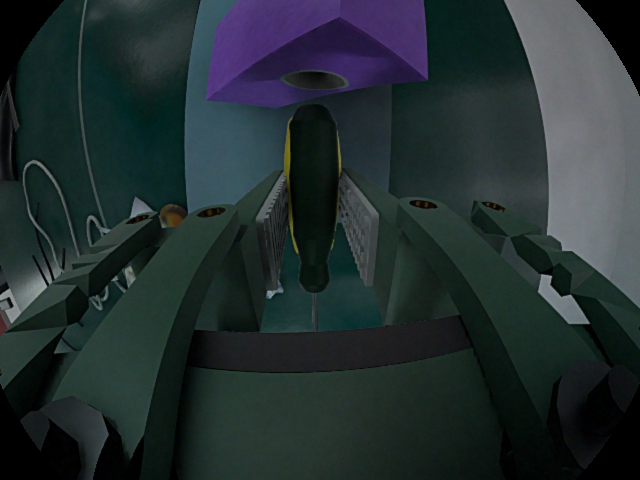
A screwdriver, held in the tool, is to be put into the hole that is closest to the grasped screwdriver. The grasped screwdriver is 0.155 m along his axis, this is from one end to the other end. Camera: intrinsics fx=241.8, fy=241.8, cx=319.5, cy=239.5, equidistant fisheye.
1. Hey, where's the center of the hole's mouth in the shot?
[315, 81]
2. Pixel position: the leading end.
[312, 105]
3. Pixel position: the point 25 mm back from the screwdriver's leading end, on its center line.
[312, 155]
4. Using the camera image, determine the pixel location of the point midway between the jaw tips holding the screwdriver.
[313, 192]
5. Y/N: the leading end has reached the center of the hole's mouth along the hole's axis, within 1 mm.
no
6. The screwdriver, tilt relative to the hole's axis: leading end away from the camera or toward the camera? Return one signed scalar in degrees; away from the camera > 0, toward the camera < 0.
4
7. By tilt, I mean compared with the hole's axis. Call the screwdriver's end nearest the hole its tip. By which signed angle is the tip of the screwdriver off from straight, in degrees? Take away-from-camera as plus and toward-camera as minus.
+4°
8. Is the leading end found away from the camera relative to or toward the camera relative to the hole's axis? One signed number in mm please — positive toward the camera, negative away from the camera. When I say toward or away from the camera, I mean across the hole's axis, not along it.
-1
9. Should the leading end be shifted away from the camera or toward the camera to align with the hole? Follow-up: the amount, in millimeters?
1 mm toward
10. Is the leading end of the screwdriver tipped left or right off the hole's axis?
left
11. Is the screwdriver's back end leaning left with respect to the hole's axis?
no
